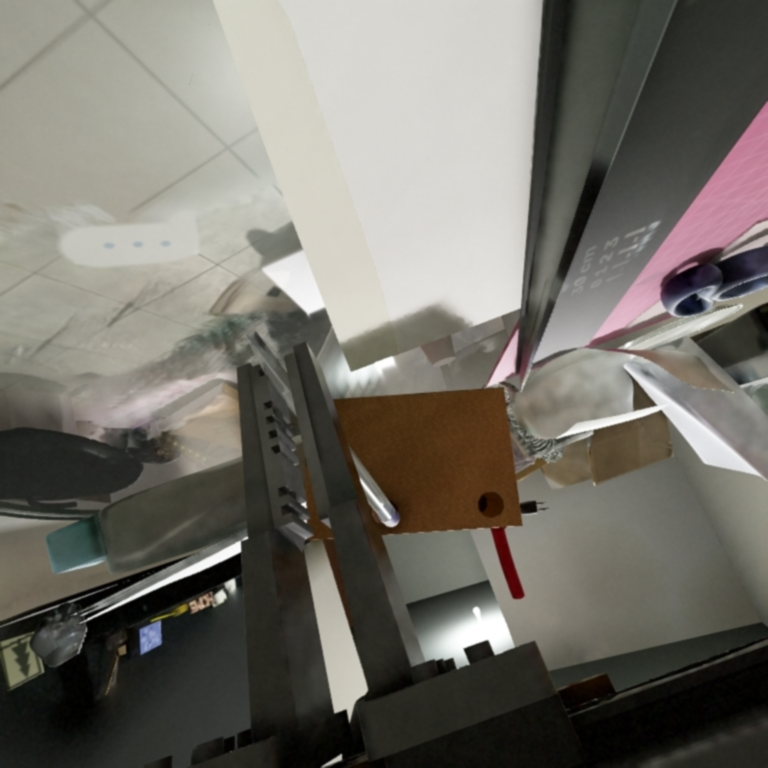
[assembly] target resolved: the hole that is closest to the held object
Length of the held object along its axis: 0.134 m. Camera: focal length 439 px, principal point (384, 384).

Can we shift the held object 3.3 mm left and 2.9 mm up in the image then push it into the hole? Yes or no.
No. Tilt the held object's tail end 13° right and 20° down in the image, pivoting on its leading end. Then make that move, and push it straight in.
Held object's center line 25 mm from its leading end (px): (377, 500)
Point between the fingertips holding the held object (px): (281, 370)
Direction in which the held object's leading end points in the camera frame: [0.26, 0.55, 0.79]

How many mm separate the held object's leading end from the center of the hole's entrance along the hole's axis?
Can't tell exactly from nearly end-on: roughly 0 to 15 mm. A look from the side would help.
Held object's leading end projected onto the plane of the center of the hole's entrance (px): (391, 518)
